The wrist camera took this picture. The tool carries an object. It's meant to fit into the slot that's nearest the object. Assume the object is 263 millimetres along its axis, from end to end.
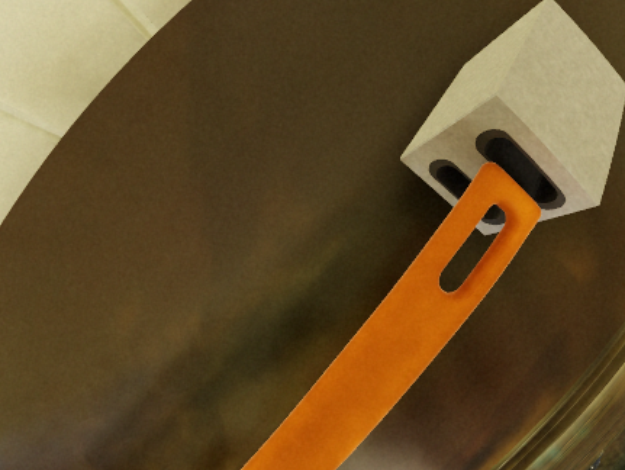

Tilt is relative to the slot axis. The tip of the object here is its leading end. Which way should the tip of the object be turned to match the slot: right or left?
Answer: Left
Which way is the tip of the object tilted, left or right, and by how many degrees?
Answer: Right, 8 degrees
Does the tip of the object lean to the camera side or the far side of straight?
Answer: It leans to the camera side, by 15°.
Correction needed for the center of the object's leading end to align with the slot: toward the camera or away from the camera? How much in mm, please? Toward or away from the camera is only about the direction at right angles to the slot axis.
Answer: 0.1 mm toward
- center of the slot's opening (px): (521, 172)
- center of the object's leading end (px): (517, 184)
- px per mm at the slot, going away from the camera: 2.4
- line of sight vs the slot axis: 51°
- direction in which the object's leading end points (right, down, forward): [0.61, -0.79, 0.05]
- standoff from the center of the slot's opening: 4.3 mm
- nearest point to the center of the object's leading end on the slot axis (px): (516, 183)
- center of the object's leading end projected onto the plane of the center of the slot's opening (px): (522, 173)
